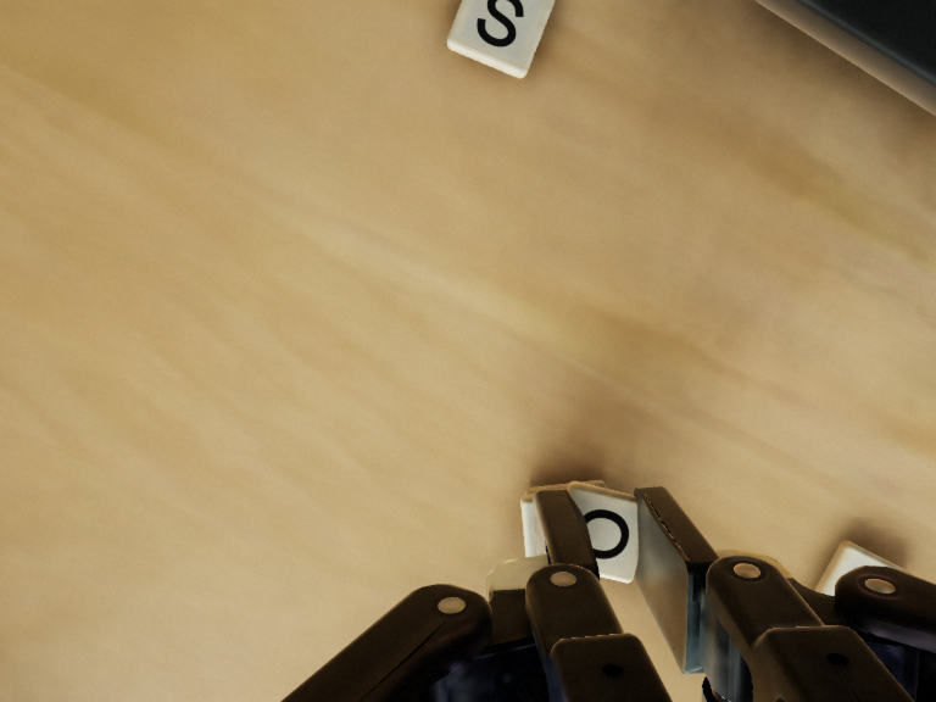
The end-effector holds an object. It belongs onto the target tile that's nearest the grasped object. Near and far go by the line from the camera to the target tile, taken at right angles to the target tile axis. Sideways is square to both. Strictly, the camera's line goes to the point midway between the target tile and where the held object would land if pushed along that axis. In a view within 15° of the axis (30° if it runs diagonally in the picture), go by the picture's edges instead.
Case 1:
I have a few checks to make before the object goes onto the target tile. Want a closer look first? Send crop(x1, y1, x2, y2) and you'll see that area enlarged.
crop(450, 380, 740, 670)
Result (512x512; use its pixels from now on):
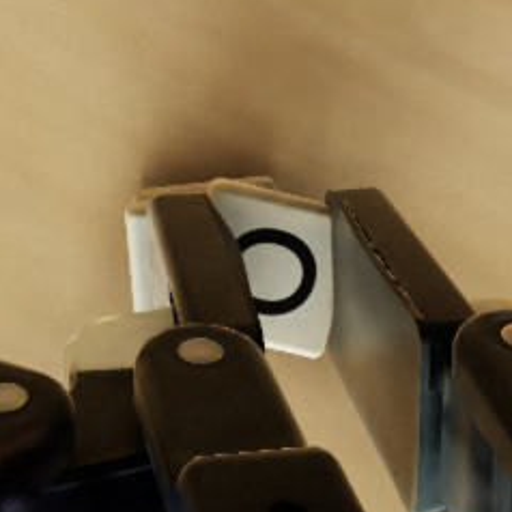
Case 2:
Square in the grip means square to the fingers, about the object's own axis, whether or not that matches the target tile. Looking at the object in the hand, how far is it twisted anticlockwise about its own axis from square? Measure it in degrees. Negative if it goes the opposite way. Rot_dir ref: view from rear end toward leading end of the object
-16
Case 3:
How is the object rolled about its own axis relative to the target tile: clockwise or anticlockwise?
clockwise
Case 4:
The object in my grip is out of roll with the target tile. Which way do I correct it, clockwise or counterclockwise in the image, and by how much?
Counterclockwise, by 20°.
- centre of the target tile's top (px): (207, 274)
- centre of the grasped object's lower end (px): (262, 262)
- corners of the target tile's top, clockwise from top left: (126, 210), (274, 194), (286, 338), (139, 354)
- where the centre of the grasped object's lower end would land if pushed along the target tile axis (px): (259, 257)
